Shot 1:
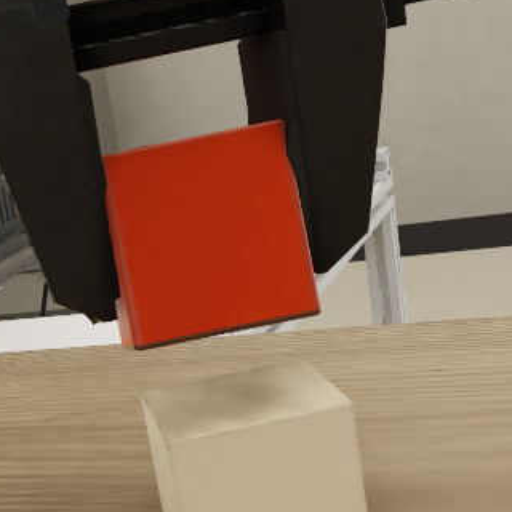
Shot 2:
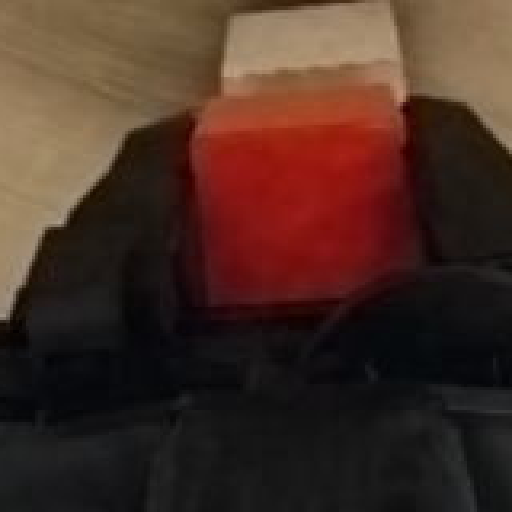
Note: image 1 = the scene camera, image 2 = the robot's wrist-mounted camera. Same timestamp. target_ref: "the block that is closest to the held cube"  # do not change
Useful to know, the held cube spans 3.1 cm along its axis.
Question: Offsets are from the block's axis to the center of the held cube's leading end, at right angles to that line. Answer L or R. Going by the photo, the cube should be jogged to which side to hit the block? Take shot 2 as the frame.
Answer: R
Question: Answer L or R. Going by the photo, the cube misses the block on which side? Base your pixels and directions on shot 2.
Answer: L
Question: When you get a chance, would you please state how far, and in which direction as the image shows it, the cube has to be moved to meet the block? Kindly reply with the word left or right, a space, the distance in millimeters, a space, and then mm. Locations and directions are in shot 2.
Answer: right 2.2 mm
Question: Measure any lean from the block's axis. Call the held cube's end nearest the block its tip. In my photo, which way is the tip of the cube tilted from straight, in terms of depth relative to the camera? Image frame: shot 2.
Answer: Away from the camera
